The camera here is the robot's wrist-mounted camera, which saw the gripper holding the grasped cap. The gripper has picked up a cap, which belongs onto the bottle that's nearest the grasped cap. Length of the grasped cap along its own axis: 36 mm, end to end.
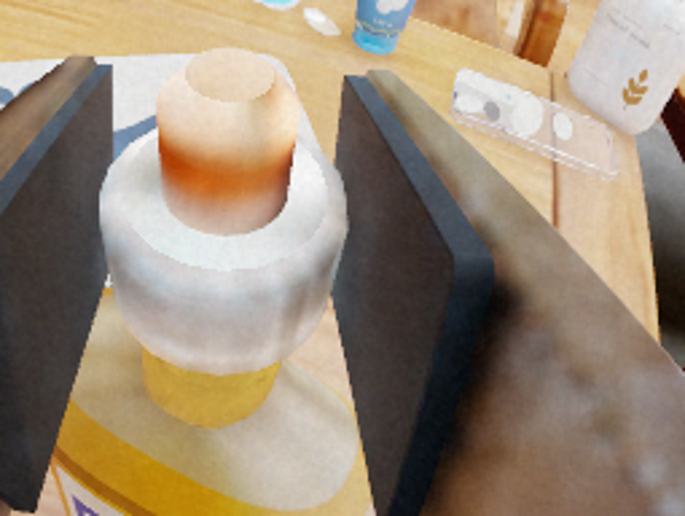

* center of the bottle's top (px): x=217, y=322
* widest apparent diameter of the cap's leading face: 216 px
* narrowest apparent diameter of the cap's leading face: 176 px
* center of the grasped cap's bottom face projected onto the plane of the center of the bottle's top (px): x=208, y=348
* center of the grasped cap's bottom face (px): x=221, y=277
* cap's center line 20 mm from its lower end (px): x=225, y=180
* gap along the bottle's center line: 19 mm
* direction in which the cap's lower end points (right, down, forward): [-0.02, 0.62, 0.79]
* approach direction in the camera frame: [-0.10, 0.64, 0.76]
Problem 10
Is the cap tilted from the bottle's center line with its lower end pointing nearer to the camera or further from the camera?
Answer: further
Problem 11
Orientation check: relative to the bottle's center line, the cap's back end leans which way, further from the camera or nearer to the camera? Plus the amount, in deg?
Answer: nearer, 3°
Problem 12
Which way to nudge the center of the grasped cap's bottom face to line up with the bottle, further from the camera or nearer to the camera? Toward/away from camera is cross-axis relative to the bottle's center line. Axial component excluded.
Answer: further
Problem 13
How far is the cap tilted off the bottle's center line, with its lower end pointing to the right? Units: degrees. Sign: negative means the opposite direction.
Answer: 4
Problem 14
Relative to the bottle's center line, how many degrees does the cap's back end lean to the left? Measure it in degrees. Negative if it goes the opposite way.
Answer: 4
